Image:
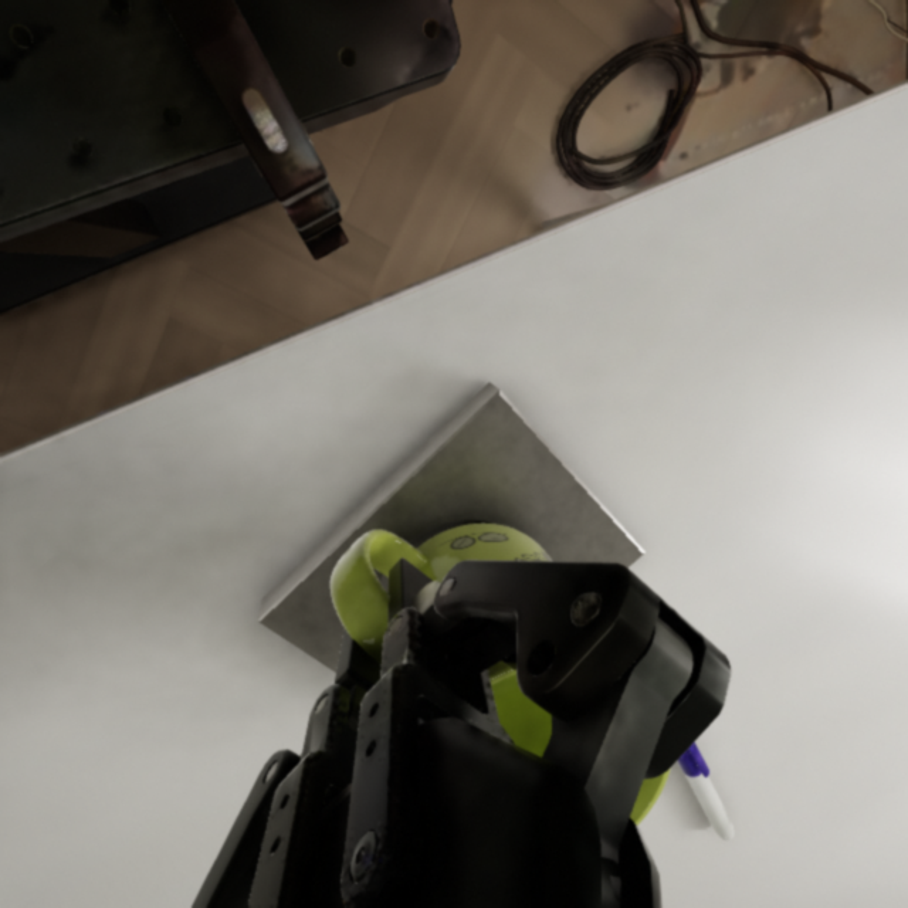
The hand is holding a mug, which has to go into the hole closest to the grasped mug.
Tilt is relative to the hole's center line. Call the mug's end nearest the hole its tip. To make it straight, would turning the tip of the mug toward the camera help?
Yes
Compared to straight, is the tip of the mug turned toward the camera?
No
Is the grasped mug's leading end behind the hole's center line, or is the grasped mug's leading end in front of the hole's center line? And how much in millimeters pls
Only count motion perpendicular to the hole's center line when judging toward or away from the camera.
8.7 mm in front
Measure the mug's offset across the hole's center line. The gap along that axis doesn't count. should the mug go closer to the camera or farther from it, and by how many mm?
farther from the camera, 8.7 mm
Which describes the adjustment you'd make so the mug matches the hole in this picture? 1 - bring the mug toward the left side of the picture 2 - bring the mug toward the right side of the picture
1
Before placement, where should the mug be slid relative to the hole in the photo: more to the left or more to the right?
It should be slid more to the left.
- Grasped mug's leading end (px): (474, 603)
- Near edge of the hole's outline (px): (433, 526)
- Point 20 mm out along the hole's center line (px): (469, 618)
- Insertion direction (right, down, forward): [-0.20, -0.33, 0.92]
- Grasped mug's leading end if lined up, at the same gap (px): (470, 621)
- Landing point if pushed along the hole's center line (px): (464, 577)
